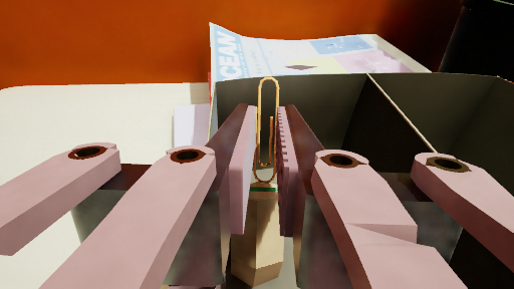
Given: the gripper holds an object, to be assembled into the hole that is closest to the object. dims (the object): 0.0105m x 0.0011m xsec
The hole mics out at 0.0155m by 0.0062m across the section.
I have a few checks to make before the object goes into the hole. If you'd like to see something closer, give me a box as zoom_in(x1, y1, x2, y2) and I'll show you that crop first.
zoom_in(210, 90, 330, 210)
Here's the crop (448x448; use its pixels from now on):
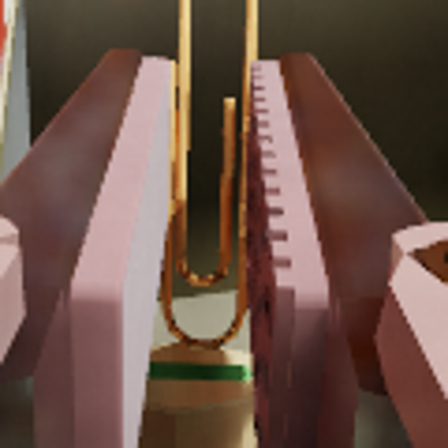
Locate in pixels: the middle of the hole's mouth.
[182, 371]
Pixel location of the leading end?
[202, 349]
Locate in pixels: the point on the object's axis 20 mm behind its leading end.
[206, 187]
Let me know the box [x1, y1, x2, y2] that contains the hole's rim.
[115, 361, 247, 381]
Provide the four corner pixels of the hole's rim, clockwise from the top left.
[121, 361], [246, 365], [247, 381], [115, 376]
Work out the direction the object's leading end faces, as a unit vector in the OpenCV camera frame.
[-0.02, 0.98, 0.19]
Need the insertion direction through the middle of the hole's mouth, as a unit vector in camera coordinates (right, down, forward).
[-0.01, 0.99, 0.13]
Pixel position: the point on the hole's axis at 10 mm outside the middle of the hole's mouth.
[183, 289]
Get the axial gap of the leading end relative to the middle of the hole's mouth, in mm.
2.1
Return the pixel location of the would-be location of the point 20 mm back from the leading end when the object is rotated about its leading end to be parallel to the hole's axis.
[205, 186]
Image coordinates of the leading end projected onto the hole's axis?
[182, 353]
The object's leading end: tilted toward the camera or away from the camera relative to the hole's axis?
away
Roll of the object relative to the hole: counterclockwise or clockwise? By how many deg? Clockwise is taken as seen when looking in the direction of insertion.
4 degrees clockwise
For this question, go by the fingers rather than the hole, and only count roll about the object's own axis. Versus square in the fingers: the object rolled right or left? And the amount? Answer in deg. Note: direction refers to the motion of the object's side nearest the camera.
5 degrees left
